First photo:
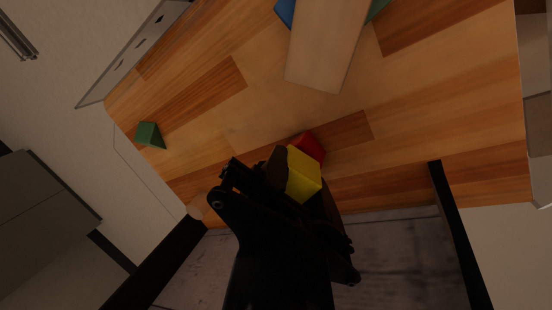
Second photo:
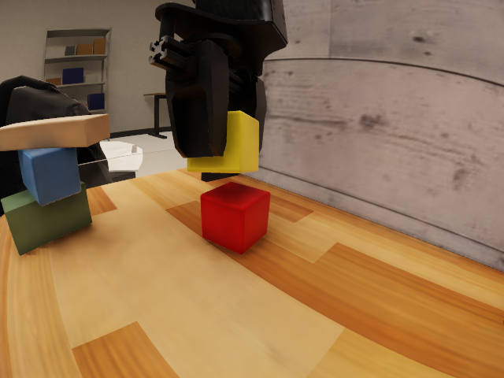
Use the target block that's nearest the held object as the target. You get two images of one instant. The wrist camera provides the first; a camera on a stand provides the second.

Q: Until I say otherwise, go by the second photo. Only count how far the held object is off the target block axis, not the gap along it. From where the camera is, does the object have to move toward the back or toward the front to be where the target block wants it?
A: back
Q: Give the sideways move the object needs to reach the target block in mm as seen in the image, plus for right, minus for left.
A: +6.9 mm
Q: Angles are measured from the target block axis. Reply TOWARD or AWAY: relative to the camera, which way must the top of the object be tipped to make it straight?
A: TOWARD
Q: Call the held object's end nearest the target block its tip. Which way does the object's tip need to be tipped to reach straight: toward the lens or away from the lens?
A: Away from the lens, by 15°.
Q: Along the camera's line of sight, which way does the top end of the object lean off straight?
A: Away from the camera
